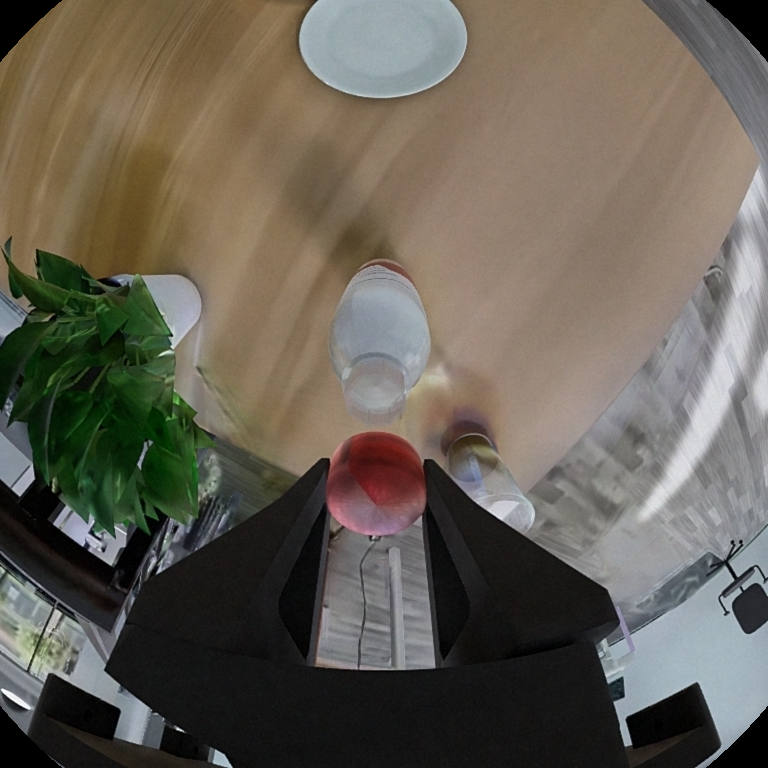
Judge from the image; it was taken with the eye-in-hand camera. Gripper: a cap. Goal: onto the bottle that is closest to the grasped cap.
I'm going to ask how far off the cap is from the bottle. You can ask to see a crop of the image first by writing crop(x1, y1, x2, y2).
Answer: crop(240, 320, 450, 530)
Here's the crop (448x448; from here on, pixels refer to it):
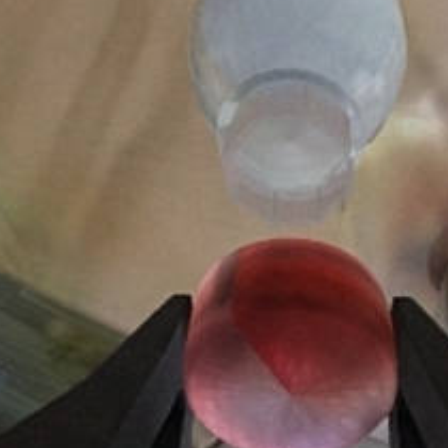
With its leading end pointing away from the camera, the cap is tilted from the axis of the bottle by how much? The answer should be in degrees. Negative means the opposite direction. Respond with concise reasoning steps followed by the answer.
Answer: Leading end at (291, 321)
10 mm back along its center line: (291, 362)
If it were straight, that would be at (290, 365)
The difference has a component of 2.8 px nearer to the camera
At about 4.52 px/mm, that's 2.8 / 4.52 = 0.6 mm
Its rear end leans asin(0.6 / 10) = 3° that way, so its leading end points further from the camera
Answer: 3
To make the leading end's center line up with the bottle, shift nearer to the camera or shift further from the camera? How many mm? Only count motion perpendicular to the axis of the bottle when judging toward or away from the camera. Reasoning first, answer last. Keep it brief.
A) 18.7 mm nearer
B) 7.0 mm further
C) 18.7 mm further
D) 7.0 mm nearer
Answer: Leading end at (291, 321), bottle at (288, 173)
Gap along the axis ≈ 34.6 mm
Pushed straight on, it lands at (295, 203)
Its miss has a component of 29.7 px further from the camera
Scale that way ≈ 4.26 px/mm
Offset = 29.7 / 4.26 = 7.0 mm
Answer: D
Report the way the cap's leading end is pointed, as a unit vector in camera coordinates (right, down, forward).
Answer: [-0.01, -0.42, 0.91]
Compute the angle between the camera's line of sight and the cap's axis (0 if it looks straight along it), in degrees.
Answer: 39°
